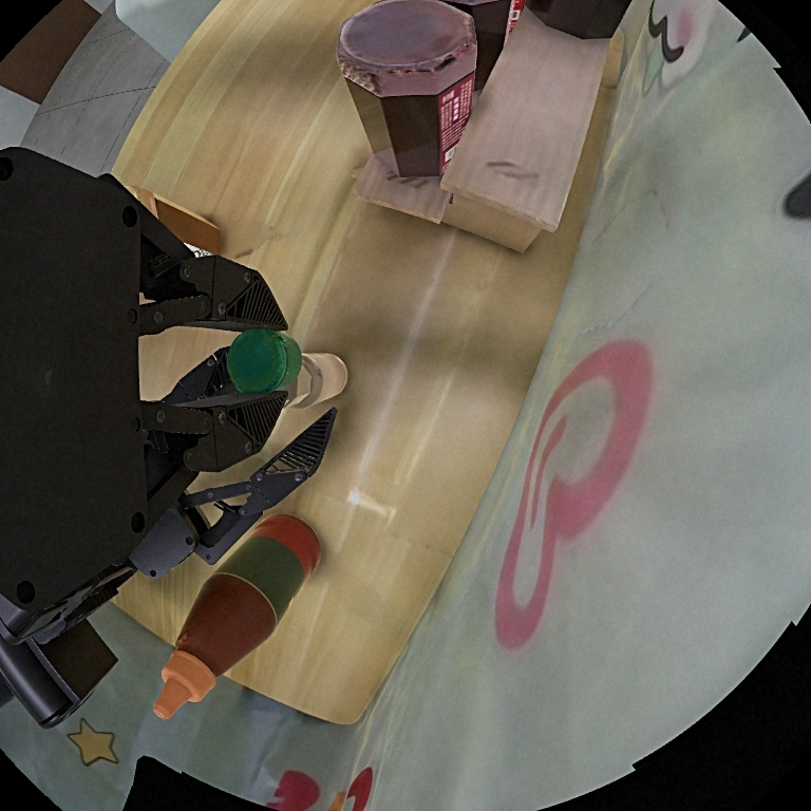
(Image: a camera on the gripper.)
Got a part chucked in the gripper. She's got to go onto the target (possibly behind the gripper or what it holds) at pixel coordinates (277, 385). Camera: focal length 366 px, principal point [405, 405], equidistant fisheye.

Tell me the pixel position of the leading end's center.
[275, 360]
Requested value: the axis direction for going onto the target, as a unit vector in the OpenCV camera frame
[0.09, -0.14, 0.99]
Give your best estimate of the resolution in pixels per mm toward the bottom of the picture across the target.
1.7
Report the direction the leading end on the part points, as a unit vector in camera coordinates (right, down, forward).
[0.10, -0.13, 0.99]
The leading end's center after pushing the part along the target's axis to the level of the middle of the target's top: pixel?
[279, 360]
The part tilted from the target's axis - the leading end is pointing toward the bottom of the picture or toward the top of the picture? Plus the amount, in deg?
0 degrees
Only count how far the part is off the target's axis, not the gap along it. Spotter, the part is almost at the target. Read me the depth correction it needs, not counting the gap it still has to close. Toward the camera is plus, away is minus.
-3.6 mm
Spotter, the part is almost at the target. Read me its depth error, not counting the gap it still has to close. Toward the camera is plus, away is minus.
+3.6 mm
